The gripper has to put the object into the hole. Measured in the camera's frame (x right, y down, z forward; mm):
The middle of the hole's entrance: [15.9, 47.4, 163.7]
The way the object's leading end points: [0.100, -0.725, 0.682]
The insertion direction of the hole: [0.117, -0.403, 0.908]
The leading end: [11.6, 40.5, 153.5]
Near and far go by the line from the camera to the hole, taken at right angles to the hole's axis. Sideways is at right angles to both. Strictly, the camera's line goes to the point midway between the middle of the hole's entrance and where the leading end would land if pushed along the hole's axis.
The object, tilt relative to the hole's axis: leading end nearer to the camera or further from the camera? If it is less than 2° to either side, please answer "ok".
Nearer
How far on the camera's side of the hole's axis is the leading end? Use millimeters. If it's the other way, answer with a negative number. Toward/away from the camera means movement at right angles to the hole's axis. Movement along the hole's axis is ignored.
10.5
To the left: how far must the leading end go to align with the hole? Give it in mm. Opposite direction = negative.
-3.7
